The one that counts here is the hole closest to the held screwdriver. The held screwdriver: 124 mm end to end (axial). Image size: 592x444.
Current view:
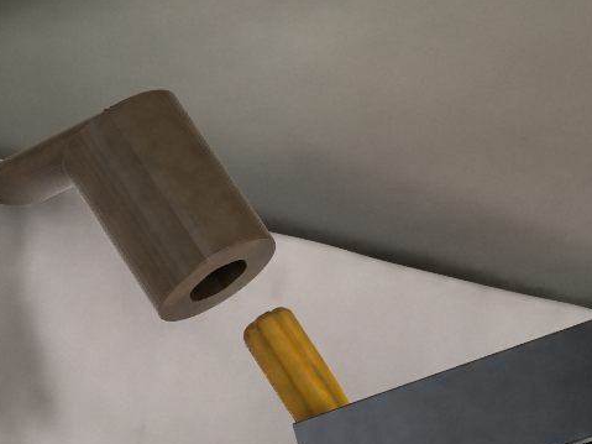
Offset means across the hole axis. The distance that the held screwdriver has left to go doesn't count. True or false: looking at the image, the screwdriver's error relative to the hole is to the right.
True

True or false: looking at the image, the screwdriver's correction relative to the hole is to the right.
False
